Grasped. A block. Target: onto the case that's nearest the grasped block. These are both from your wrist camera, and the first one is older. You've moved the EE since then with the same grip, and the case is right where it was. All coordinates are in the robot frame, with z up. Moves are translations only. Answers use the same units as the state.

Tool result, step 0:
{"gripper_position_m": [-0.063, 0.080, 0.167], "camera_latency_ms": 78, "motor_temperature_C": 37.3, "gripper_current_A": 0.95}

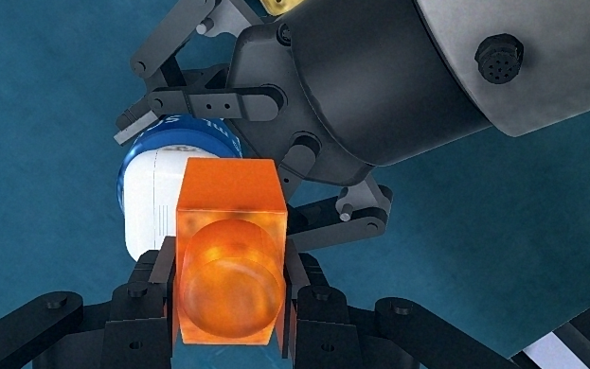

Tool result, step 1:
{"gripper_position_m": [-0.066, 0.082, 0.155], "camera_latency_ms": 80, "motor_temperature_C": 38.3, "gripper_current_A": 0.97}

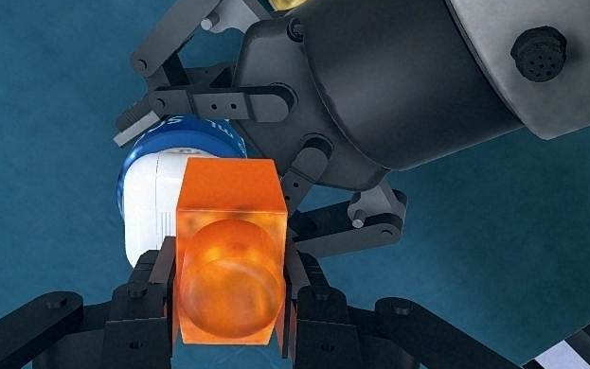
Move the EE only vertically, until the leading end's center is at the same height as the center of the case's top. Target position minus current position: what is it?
[0.000, 0.000, -0.012]
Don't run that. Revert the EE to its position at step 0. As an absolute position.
[-0.063, 0.080, 0.167]
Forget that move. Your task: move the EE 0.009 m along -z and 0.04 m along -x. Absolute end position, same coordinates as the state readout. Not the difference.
[-0.106, 0.082, 0.146]
